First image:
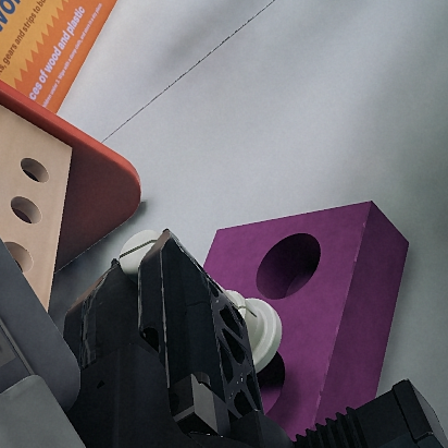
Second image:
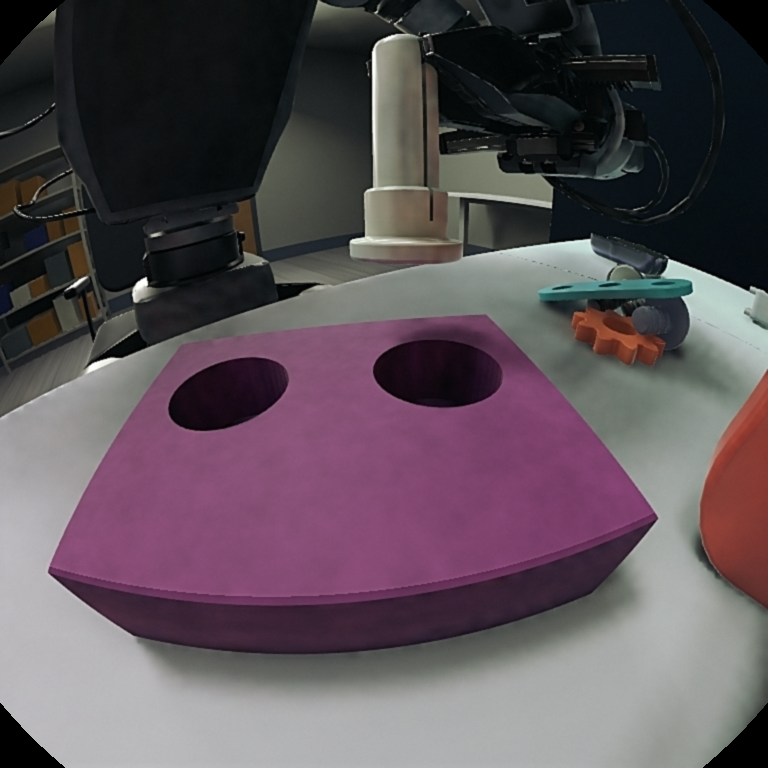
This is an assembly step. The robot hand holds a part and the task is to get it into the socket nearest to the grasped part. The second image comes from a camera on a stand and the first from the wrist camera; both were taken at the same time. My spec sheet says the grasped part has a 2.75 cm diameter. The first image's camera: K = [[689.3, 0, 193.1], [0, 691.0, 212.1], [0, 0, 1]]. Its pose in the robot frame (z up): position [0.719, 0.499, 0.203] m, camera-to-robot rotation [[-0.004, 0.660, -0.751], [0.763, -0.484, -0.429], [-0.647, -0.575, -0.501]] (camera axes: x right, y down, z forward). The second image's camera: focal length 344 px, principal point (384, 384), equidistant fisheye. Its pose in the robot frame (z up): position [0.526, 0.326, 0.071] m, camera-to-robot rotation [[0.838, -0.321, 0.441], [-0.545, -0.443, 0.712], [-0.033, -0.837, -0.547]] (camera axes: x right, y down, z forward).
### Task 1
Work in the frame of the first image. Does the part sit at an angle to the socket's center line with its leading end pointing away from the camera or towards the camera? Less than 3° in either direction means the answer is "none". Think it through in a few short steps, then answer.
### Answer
If it were straight, the part would be seen about 50° from end-on
It's seen about 44° from end-on
Its tail end leans 50 - 44 = 6° towards the camera, so its leading end points away from the camera
=> Away
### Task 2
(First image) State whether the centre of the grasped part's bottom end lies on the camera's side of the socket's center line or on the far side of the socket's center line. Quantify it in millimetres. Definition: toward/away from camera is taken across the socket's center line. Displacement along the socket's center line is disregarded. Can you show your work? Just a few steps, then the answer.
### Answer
The first image: leading end at (248, 342), socket at (249, 384)
The second image: leading end at (406, 260), socket at (438, 368)
Let g be the gap along the axis, d the offset away from the first image's camera, and s the offset downward in the first image
s ≈ -11.1 mm
In the first image it looks 8.1 mm out along the axis: 0.74 g + 0.67 d + 0.02 s = 8.1
In the second image it looks 26.2 mm out along the axis: 0.86 g - 0.5 d - 0.08 s = 26.2
Solving: g = 22.3 mm, d = -12.2 mm
=> 12.2 mm to the camera's side
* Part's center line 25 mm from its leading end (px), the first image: (204, 306)
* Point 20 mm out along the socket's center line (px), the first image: (214, 358)
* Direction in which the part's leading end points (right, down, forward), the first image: [0.59, 0.56, 0.58]
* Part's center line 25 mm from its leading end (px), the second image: (405, 161)
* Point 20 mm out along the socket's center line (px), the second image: (441, 286)
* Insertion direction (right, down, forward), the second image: [0.03, 0.84, 0.55]
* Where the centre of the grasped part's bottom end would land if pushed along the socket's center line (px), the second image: (406, 340)
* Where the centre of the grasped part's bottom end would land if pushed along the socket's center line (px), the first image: (287, 373)
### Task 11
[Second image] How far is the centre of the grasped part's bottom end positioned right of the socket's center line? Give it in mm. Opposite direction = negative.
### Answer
-8.2
